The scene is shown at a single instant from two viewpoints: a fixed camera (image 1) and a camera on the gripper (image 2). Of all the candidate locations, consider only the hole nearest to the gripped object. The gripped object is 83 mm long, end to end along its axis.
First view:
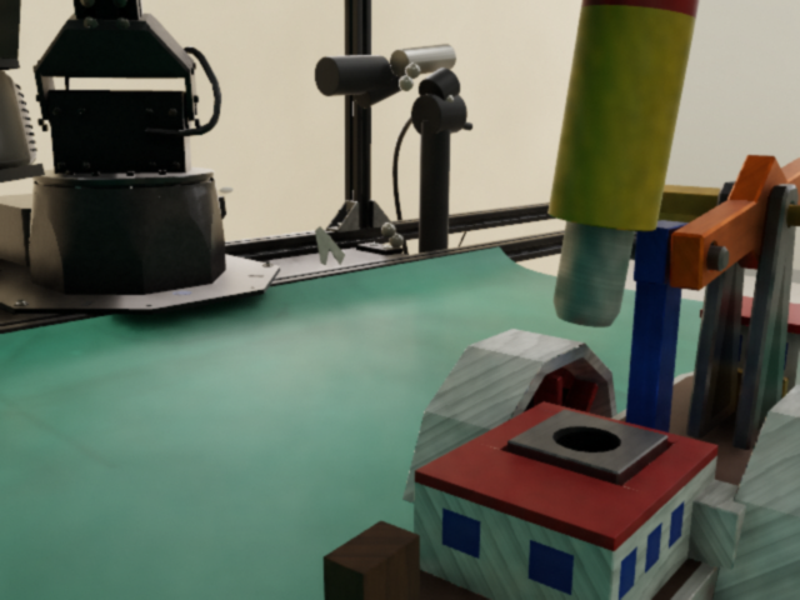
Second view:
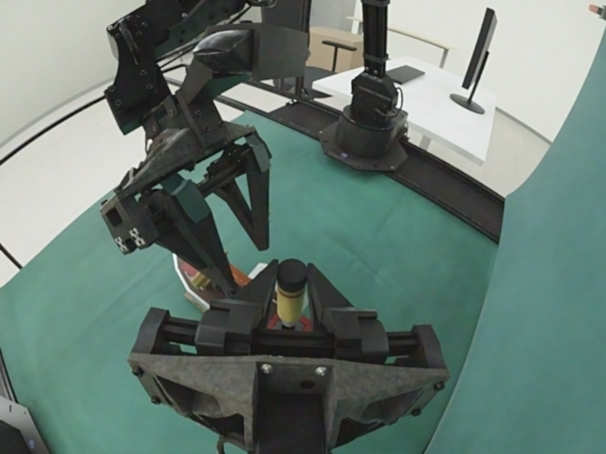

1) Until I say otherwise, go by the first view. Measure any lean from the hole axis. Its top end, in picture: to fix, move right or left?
left
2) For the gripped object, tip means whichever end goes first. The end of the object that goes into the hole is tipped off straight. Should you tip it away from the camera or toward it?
away
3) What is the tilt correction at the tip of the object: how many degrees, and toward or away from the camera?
2° away from the camera
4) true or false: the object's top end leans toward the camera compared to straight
false
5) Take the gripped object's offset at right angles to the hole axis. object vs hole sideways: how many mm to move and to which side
2.1 mm, right
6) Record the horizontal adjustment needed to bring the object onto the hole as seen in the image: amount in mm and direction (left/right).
2.1 mm right
